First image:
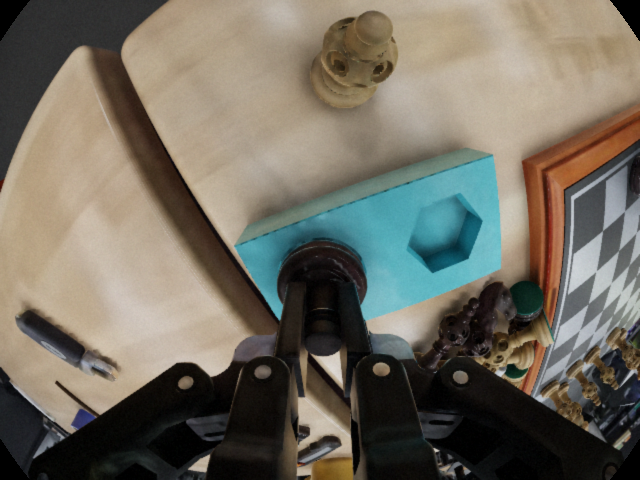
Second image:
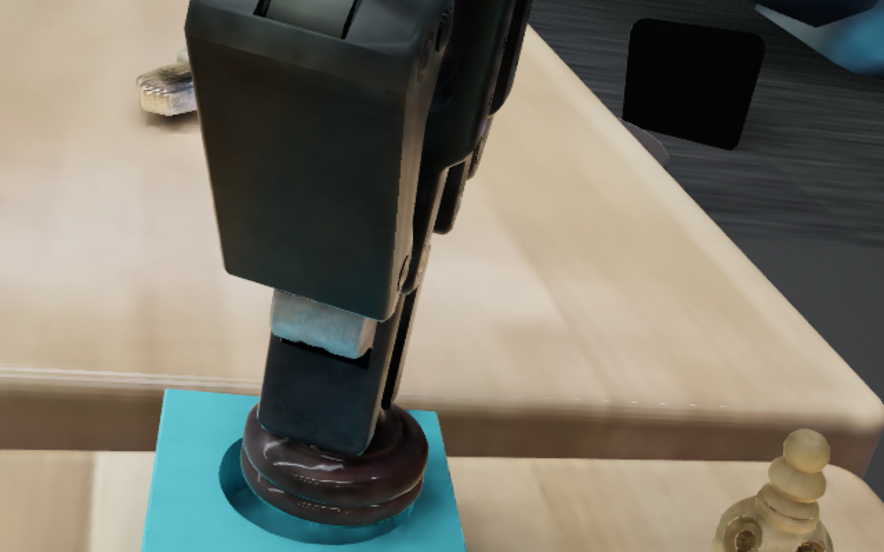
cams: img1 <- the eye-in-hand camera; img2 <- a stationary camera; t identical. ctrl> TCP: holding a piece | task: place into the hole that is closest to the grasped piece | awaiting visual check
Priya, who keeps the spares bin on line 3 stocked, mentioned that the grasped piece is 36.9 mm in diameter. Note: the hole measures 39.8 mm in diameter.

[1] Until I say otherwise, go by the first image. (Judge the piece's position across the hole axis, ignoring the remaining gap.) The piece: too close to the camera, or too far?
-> Too close
